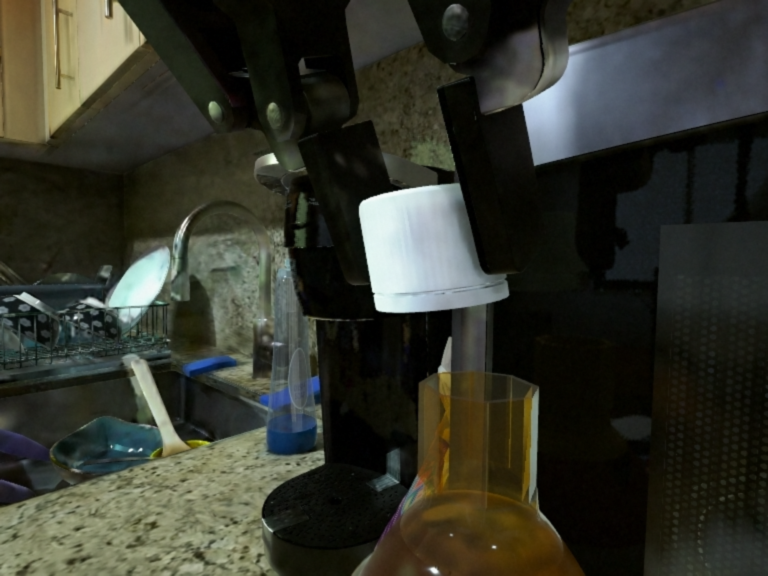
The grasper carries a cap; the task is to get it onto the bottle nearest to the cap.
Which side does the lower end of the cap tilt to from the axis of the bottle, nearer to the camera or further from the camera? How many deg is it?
3 deg further

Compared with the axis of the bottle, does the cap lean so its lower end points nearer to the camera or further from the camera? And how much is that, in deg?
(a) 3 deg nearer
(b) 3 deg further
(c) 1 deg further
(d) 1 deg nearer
b

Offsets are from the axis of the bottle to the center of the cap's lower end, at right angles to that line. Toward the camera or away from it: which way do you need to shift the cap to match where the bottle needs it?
Toward

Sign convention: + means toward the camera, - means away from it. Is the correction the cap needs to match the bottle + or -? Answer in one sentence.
The correction is +.

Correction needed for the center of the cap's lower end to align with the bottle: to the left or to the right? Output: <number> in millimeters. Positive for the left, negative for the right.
-9

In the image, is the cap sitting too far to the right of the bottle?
No

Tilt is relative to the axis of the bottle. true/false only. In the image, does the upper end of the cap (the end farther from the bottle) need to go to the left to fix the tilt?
false

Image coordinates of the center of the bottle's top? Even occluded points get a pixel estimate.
(478, 384)

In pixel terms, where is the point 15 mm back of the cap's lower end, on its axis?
(434, 237)

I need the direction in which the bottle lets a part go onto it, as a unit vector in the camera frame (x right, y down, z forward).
[-0.01, 1.00, 0.05]

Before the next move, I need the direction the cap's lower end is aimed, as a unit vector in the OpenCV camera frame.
[0.12, 0.99, 0.09]

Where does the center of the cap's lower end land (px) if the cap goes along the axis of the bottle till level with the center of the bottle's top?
(440, 376)
